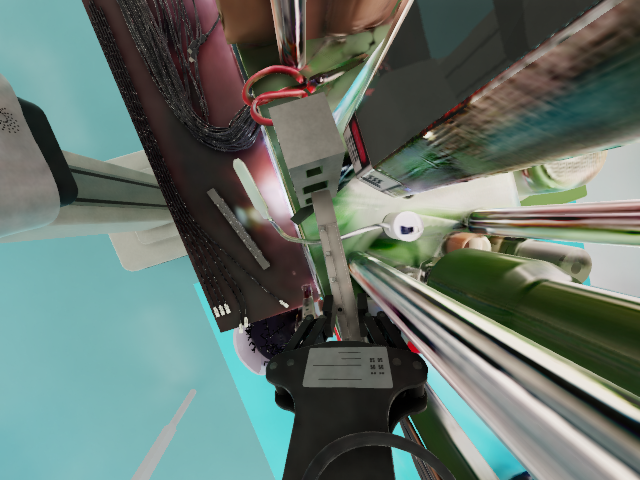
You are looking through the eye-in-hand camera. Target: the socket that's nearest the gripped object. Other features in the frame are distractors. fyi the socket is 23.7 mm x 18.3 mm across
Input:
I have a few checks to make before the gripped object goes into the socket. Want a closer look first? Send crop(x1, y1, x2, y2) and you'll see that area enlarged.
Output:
crop(260, 140, 370, 250)
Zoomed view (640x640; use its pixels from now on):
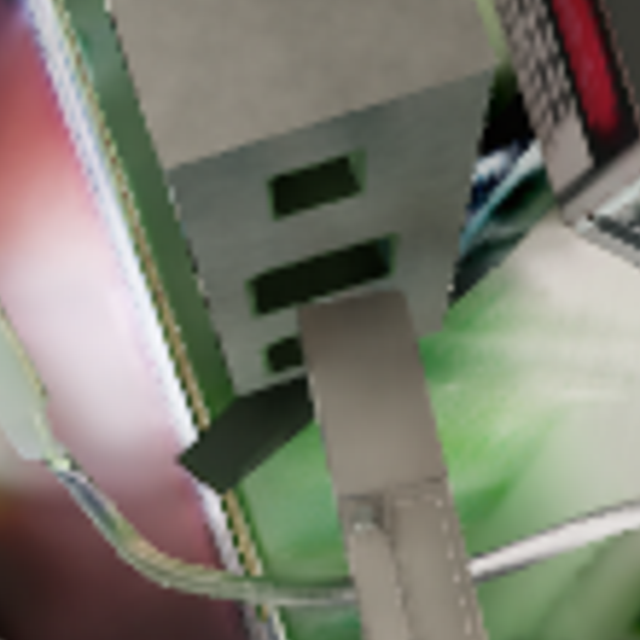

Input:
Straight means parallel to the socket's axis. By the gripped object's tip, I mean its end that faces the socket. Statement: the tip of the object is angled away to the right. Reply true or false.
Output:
true

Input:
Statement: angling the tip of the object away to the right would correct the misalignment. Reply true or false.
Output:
false

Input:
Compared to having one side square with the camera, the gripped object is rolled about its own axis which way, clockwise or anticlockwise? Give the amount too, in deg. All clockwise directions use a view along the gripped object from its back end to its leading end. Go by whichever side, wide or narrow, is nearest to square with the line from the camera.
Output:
5° clockwise
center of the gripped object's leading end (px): (350, 310)
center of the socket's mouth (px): (322, 276)
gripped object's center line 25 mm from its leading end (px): (382, 452)
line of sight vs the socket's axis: 69°
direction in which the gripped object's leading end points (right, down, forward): [-0.20, -0.96, 0.21]
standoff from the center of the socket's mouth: 7.1 mm
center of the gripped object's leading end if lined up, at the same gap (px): (336, 315)
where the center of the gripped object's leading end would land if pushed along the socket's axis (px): (337, 271)
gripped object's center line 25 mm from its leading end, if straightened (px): (398, 451)
